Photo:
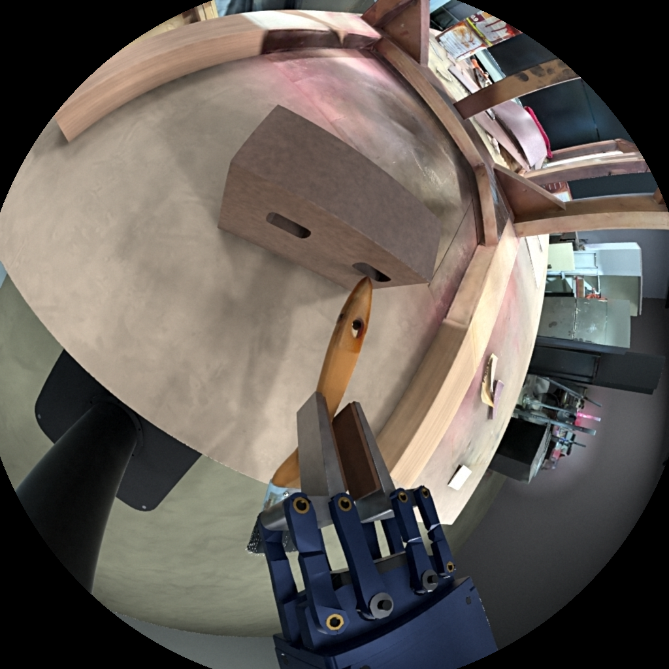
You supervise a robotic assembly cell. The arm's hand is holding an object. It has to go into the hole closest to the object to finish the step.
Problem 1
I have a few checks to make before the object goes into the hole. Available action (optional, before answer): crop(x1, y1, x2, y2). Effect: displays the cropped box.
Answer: crop(310, 230, 470, 390)
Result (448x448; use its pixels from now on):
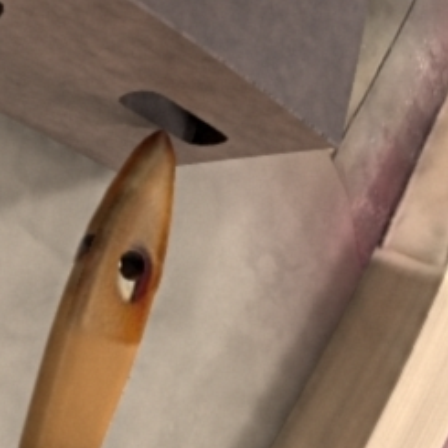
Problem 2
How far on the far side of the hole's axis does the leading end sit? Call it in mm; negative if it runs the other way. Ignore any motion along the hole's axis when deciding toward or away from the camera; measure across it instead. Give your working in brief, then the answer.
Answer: Leading end at (162, 131), hole at (173, 119)
Gap along the axis ≈ 0.7 mm
Pushed straight in, it lands at (163, 128)
Its miss has a component of 11.5 px away from the camera
Scale that way ≈ 1.67 px/mm
Offset = 11.5 / 1.67 = 6.9 mm
Answer: 6.9
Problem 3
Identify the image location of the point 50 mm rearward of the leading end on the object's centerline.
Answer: (93, 345)
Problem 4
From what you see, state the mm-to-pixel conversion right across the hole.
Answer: 4.7
